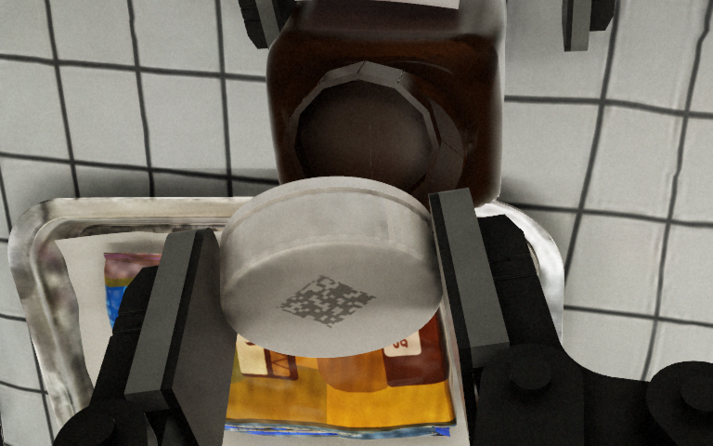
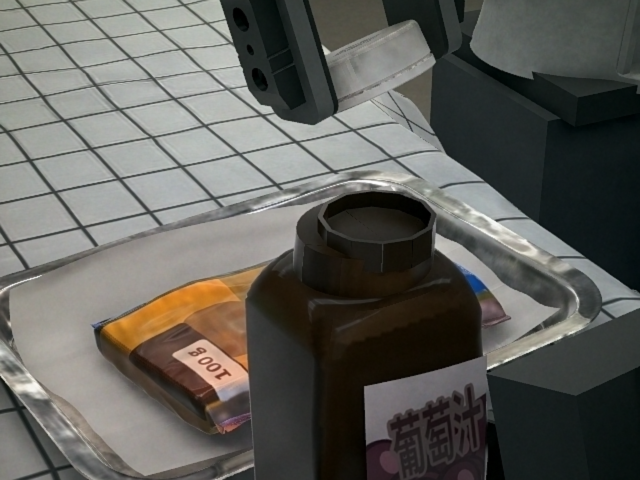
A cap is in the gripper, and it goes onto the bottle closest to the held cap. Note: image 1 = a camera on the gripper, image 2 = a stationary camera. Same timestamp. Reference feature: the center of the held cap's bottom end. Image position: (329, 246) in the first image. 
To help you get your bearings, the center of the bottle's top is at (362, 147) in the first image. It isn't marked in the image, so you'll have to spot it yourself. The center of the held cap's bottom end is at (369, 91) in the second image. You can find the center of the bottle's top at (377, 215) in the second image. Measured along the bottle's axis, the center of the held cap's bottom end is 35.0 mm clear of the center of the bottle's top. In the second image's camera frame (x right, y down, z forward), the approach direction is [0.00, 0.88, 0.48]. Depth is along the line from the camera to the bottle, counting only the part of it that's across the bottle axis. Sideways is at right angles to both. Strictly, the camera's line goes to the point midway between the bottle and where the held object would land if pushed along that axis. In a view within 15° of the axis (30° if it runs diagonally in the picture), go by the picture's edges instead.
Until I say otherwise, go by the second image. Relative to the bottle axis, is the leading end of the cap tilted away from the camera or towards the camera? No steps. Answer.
Towards
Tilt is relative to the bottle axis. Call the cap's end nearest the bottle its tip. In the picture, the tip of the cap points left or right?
right
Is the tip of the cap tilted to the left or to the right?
The tip is tilted to the right.
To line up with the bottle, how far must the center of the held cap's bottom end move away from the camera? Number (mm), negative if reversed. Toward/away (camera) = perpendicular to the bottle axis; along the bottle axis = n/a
-5
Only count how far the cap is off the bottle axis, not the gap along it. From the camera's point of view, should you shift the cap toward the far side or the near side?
The near side
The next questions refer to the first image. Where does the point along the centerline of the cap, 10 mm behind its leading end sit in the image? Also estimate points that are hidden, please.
(332, 293)
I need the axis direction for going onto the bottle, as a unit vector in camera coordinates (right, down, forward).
[0.18, -0.44, 0.88]
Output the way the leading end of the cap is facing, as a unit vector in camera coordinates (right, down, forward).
[-0.08, -0.79, 0.61]
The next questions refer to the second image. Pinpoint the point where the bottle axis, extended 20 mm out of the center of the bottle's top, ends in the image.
(379, 149)
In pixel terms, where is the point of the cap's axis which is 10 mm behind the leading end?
(354, 57)
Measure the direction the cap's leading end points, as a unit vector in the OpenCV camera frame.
[0.41, 0.89, 0.18]
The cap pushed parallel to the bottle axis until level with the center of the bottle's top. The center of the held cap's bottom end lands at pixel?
(367, 207)
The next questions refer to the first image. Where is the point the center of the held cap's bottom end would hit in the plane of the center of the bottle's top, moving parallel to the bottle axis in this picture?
(362, 170)
